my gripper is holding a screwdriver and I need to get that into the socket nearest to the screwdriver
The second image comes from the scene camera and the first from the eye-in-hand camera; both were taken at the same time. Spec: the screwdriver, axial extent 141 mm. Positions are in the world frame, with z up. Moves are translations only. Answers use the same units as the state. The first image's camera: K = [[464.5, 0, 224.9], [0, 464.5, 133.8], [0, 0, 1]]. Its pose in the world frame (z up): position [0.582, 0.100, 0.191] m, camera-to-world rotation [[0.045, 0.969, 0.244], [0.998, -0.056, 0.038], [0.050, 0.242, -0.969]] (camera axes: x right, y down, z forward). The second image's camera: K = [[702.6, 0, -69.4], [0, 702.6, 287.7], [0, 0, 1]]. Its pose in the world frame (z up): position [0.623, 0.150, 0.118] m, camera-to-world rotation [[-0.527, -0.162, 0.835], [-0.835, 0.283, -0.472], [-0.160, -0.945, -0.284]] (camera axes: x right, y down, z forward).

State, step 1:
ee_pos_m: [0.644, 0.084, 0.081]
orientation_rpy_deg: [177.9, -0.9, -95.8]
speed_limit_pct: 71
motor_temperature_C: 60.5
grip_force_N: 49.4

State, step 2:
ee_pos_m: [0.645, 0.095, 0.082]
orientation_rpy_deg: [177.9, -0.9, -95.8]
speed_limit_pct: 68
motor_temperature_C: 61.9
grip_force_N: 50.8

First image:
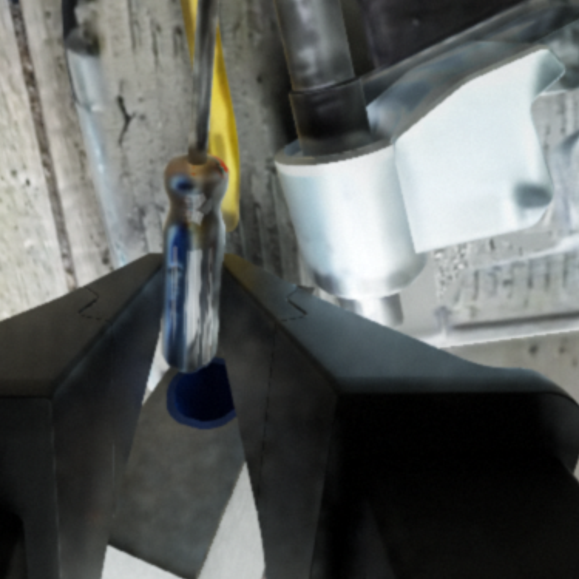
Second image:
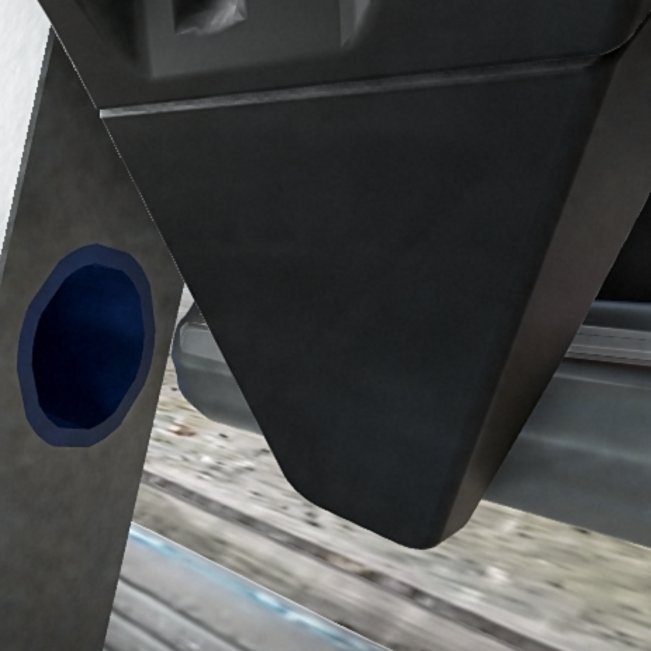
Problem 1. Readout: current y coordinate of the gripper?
0.095 m

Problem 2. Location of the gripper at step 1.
[0.644, 0.084, 0.081]

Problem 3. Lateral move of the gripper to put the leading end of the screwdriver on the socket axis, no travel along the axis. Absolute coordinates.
[0.645, 0.099, 0.080]
